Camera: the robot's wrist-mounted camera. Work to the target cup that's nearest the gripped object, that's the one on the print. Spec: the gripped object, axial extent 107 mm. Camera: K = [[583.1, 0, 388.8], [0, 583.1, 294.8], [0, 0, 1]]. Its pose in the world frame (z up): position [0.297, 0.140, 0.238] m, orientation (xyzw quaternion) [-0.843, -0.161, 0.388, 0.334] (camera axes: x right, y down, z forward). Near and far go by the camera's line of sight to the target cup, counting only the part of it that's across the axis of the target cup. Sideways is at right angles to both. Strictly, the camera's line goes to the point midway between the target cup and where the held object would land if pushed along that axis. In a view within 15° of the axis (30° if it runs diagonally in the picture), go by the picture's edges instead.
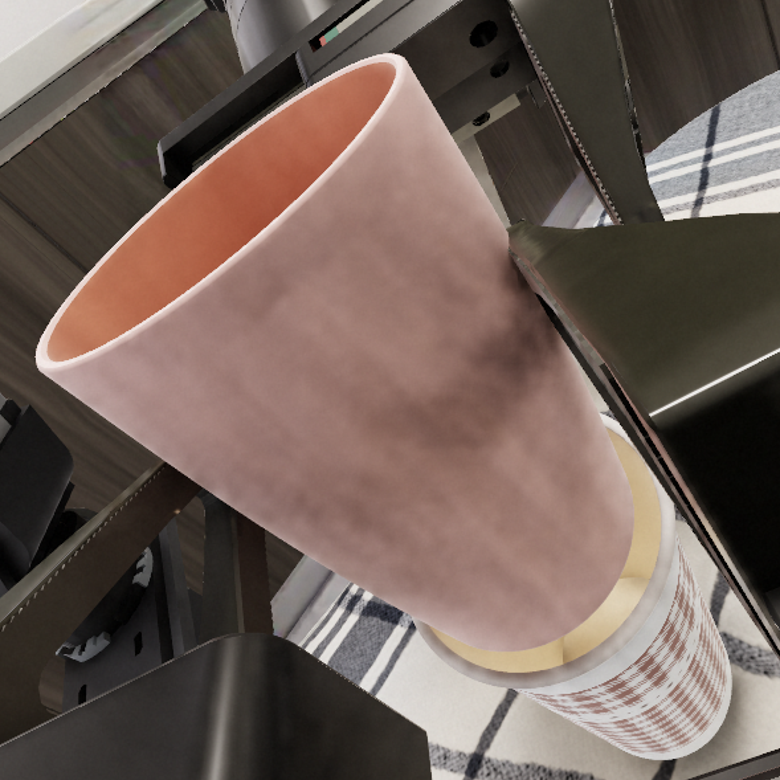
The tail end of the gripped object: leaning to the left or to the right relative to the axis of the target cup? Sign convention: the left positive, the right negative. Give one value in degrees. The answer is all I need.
0.5
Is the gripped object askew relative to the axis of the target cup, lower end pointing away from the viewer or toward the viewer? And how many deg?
Toward, 0.4°
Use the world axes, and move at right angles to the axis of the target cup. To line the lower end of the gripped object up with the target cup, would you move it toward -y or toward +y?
+y
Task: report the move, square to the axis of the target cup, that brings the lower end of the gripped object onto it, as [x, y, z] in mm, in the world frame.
[-2.1, 2.3, 0.0]
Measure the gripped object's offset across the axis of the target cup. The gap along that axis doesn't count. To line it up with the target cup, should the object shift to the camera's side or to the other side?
the other side
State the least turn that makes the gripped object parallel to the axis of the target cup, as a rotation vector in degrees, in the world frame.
[0, 1, 0]
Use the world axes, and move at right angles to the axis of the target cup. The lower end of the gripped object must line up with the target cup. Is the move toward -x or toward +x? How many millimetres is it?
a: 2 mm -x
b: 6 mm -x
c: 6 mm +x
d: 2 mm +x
a
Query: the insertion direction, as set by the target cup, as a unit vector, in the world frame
[0.00, 0.00, -1.00]
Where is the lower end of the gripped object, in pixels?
(515, 524)
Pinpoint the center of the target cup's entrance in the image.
(519, 521)
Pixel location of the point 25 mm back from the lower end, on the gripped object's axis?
(465, 469)
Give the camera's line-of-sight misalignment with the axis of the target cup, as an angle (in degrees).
37.9°
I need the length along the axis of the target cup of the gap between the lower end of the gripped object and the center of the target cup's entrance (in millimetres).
4 mm
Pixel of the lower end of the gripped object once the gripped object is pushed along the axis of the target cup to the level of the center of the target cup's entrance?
(522, 532)
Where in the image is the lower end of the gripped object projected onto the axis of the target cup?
(512, 513)
